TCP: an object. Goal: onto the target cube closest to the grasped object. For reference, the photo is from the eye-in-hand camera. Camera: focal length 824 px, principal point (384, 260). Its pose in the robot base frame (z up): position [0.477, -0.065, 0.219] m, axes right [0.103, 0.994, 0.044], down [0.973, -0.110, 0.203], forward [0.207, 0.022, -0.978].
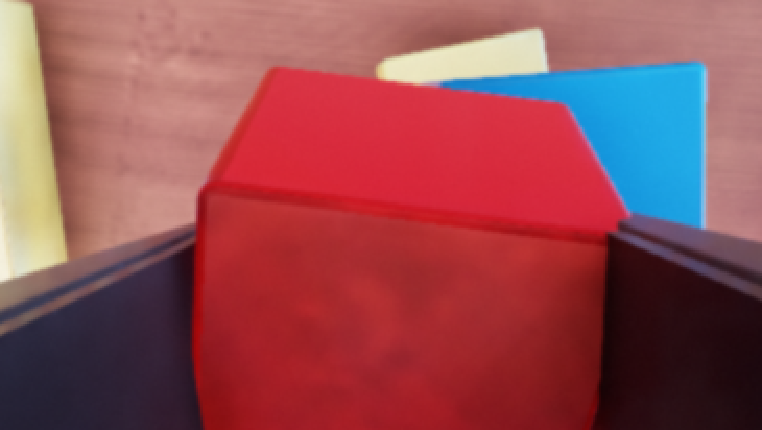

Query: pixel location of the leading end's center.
(399, 225)
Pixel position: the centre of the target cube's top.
(577, 204)
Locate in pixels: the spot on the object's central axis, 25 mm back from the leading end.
(401, 364)
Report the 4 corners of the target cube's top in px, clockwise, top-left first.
(436, 79), (710, 58), (708, 320), (452, 341)
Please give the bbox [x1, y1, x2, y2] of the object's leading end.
[246, 60, 572, 360]
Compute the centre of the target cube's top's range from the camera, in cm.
9.3 cm
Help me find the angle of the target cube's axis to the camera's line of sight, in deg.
18°
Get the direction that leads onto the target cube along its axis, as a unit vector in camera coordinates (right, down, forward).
[-0.04, -0.20, 0.98]
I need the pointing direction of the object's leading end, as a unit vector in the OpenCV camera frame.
[0.01, -0.46, 0.89]
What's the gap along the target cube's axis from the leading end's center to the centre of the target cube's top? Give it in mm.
5 mm
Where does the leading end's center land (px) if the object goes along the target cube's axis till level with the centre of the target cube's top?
(396, 217)
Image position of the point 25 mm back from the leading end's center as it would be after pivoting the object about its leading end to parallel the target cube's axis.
(420, 280)
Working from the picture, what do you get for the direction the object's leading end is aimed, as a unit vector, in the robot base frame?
[-0.26, 0.08, -0.96]
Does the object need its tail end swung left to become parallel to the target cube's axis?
No
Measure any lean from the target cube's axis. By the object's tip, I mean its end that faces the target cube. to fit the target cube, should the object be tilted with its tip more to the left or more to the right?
left
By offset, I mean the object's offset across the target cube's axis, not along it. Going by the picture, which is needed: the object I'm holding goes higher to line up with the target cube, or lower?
higher
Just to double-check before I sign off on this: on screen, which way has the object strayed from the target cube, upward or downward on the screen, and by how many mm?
Downward, 1 mm
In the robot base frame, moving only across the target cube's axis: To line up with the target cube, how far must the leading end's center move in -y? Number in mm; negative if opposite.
-20
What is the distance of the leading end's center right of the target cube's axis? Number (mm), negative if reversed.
-20
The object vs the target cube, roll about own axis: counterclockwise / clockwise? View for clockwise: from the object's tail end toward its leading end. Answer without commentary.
Clockwise
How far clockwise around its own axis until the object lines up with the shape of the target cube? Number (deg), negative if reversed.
-12
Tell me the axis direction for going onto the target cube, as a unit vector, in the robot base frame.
[0.00, 0.00, -1.00]
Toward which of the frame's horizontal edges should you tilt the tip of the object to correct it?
Toward the bottom edge
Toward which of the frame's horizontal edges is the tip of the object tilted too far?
Toward the top edge
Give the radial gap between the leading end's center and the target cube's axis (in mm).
20 mm
